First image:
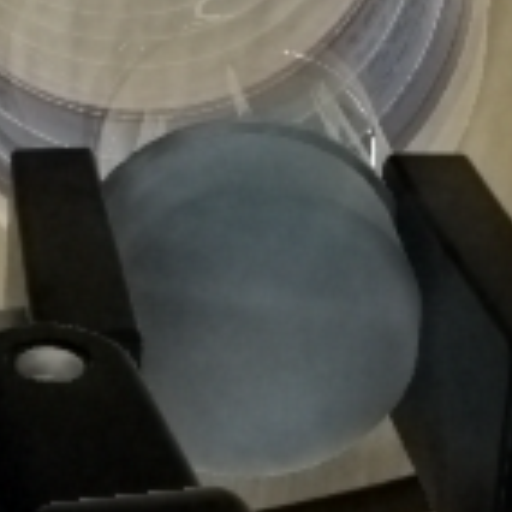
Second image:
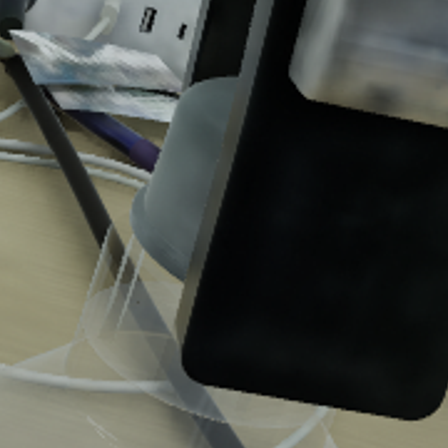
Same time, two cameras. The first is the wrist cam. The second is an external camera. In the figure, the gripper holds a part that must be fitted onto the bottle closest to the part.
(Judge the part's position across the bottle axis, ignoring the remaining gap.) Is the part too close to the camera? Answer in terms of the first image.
No.

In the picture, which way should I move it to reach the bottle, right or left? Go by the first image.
right

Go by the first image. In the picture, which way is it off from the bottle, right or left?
left
